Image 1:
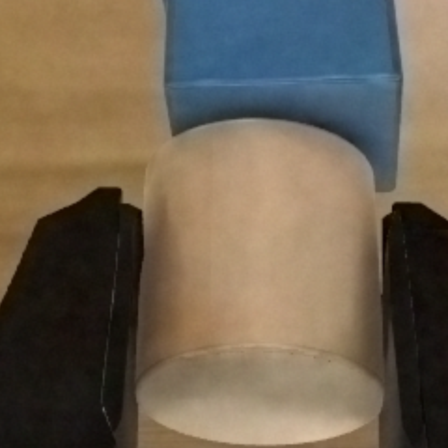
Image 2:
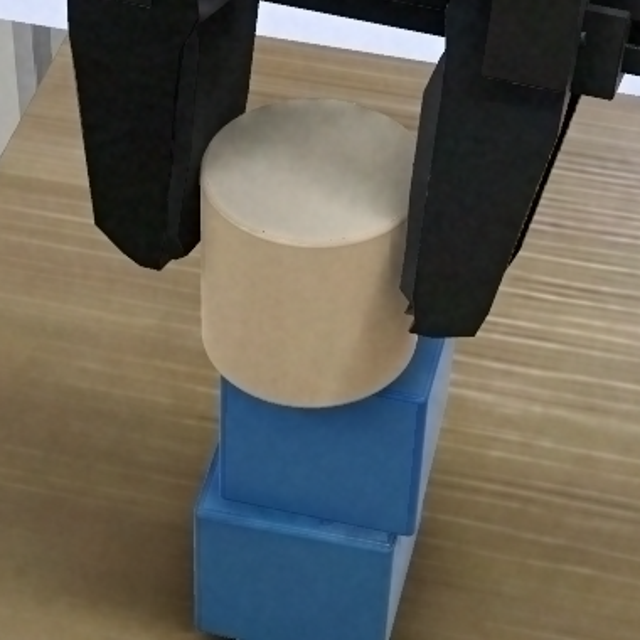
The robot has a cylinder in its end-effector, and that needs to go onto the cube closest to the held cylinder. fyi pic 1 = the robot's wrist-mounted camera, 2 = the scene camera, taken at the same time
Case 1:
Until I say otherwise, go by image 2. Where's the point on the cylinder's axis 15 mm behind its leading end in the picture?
[312, 248]

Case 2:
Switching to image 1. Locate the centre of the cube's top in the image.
[286, 142]

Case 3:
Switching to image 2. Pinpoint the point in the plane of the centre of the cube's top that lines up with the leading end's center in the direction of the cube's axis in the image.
[309, 336]

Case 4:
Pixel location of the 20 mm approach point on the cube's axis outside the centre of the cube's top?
[352, 201]

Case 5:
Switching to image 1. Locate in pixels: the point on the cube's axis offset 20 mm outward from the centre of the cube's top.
[289, 293]

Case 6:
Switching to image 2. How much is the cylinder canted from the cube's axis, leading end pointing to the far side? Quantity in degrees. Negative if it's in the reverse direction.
0

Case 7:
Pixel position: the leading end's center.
[310, 330]

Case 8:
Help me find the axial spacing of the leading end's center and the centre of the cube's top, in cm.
0.12

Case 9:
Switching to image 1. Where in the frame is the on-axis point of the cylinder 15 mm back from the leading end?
[259, 286]

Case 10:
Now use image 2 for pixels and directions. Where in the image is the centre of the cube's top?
[346, 310]

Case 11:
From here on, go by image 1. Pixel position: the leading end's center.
[259, 176]

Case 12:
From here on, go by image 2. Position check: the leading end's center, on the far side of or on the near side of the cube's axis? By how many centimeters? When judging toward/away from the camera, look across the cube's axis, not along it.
0.54 cm to the near side

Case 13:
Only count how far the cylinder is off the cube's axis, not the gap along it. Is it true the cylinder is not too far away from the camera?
Yes

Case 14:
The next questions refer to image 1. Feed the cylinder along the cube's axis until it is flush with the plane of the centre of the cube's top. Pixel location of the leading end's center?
[259, 168]

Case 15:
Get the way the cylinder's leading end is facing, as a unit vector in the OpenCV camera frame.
[0.03, -0.75, 0.66]

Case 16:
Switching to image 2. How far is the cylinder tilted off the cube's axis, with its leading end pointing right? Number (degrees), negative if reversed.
+1

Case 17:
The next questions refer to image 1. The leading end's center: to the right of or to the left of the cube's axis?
Left

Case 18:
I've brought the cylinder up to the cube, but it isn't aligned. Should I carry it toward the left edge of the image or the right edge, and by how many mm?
The right edge, 3.4 mm
